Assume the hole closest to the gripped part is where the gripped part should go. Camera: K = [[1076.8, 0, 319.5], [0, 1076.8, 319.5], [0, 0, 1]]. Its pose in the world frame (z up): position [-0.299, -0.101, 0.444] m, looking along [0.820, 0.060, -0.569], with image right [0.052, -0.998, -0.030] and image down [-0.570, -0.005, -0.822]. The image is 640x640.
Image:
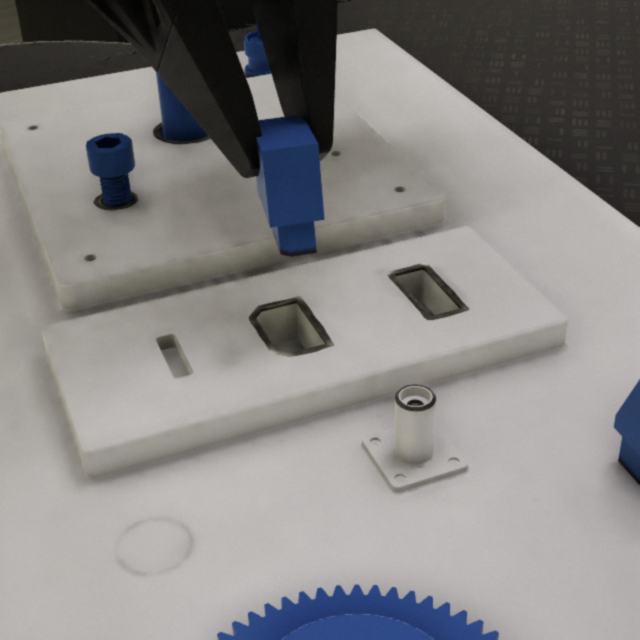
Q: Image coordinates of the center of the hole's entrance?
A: (288, 327)

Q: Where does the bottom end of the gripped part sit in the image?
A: (293, 240)

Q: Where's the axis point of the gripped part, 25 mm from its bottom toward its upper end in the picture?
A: (283, 136)

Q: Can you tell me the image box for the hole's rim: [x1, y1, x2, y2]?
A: [255, 301, 325, 352]

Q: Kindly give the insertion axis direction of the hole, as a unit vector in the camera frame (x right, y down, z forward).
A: [0.03, 0.82, 0.57]

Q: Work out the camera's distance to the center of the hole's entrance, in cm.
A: 25.5 cm

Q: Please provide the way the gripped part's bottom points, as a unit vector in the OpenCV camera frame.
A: [0.08, 0.88, 0.48]

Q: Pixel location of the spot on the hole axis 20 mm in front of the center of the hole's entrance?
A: (284, 254)

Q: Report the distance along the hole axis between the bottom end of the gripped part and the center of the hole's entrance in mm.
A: 21 mm

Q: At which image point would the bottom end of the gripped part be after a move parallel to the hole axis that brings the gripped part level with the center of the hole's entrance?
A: (297, 315)

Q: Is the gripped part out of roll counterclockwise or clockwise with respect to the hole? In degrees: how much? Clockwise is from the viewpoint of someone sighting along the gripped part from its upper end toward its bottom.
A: Clockwise, 11 deg

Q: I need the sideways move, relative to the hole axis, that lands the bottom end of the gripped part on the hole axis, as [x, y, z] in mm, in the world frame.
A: [-4.7, 1.8, 0.0]

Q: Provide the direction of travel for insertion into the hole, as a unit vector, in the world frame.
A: [0.00, 0.00, -1.00]

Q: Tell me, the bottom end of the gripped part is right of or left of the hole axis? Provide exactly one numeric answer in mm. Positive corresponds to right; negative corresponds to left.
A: 2

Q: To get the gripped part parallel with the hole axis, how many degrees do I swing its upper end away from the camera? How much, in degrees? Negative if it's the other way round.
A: -6

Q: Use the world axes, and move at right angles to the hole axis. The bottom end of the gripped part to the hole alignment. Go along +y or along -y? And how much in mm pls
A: +y, 2 mm

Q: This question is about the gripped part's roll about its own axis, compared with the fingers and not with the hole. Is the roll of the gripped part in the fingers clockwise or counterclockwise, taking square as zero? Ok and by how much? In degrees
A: Clockwise, 12 deg

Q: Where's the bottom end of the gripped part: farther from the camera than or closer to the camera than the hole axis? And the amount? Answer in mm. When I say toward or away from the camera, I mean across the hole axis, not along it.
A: Farther, 5 mm

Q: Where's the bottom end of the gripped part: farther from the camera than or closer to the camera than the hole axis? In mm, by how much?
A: Farther, 5 mm

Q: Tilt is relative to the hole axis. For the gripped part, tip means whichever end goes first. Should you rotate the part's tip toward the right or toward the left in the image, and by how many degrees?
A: Toward the left, 3°

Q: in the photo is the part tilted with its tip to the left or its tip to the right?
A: right
